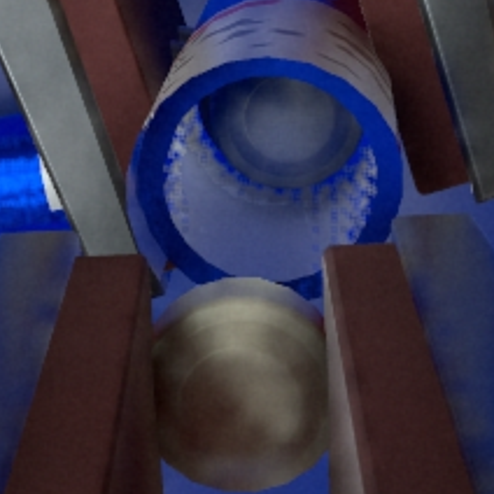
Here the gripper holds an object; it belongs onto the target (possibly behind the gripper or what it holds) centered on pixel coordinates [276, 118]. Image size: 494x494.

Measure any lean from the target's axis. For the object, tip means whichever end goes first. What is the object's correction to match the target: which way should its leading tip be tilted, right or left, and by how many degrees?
Right, 4.0 degrees
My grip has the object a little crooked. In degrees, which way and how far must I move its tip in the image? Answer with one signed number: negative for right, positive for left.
-4.0°
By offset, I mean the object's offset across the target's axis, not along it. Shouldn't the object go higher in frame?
Yes
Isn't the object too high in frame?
No
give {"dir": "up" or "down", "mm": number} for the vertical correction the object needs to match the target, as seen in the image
{"dir": "up", "mm": 6.0}
